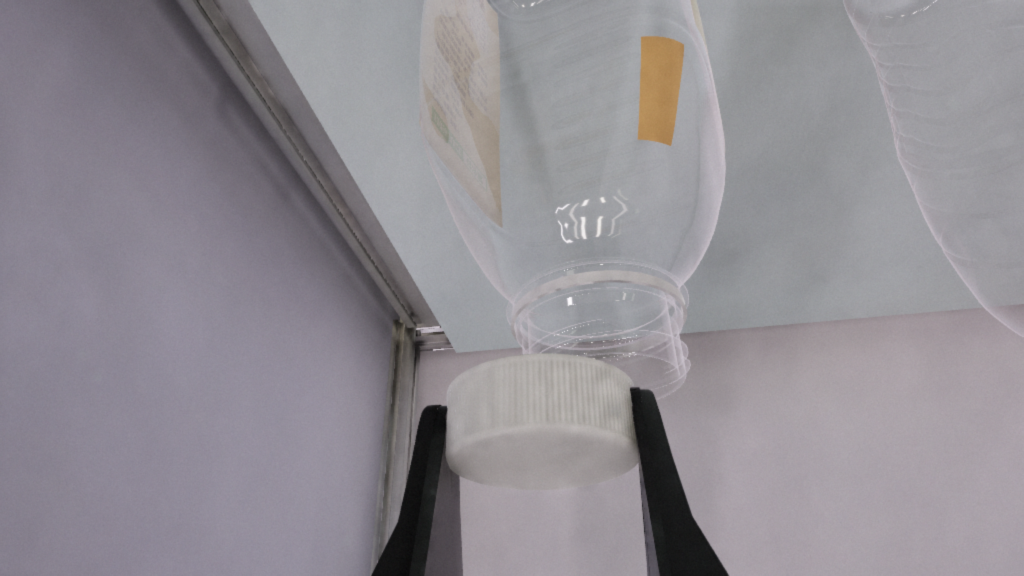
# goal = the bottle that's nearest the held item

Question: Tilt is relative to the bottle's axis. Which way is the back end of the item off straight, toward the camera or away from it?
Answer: Toward the camera, by 4°.
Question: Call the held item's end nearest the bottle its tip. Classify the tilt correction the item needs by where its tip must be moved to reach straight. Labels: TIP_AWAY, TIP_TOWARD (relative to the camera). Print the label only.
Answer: TIP_TOWARD
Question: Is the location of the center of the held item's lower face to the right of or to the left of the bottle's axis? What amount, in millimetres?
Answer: 15 mm left
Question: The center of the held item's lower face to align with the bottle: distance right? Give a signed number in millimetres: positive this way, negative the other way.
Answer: 15
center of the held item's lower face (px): (540, 396)
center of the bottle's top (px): (604, 384)
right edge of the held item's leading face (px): (634, 391)
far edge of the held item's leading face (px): (546, 429)
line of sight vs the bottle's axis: 69 deg
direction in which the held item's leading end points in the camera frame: [-0.01, -0.83, 0.56]
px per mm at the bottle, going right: 4.4
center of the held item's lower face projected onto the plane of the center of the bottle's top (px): (539, 387)
